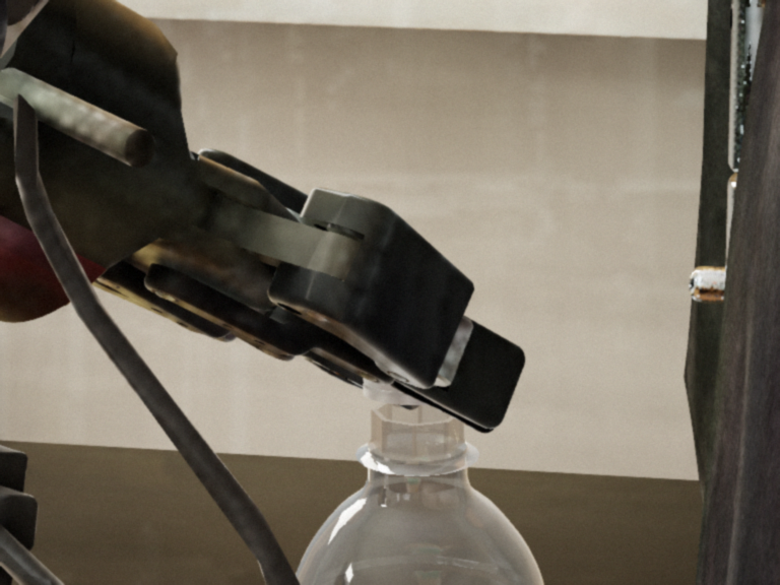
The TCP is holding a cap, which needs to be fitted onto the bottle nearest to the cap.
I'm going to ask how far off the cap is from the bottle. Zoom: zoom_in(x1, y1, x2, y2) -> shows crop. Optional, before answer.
zoom_in(310, 290, 500, 480)
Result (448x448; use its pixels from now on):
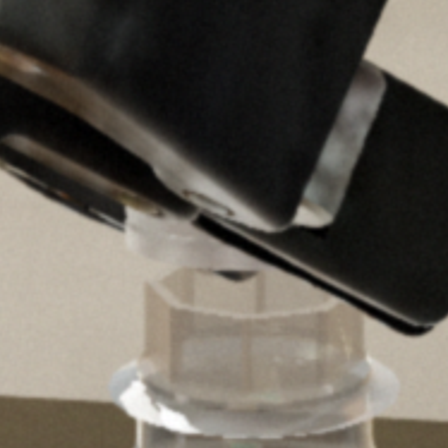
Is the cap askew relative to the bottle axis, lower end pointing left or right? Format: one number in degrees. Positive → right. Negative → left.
1
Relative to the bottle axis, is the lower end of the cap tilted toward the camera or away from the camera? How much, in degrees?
toward, 7°
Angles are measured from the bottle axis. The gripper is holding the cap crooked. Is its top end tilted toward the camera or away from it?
away
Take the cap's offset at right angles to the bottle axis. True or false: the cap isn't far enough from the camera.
True
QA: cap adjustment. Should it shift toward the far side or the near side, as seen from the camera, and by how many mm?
Far side, 4.9 mm
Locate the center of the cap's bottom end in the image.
[261, 242]
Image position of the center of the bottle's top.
[253, 282]
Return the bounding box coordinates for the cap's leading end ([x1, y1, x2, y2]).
[126, 214, 396, 271]
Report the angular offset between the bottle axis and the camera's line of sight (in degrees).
71°
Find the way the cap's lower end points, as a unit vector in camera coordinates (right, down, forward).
[0.02, 0.98, 0.17]
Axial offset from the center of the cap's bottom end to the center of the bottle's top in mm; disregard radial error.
6.2 mm
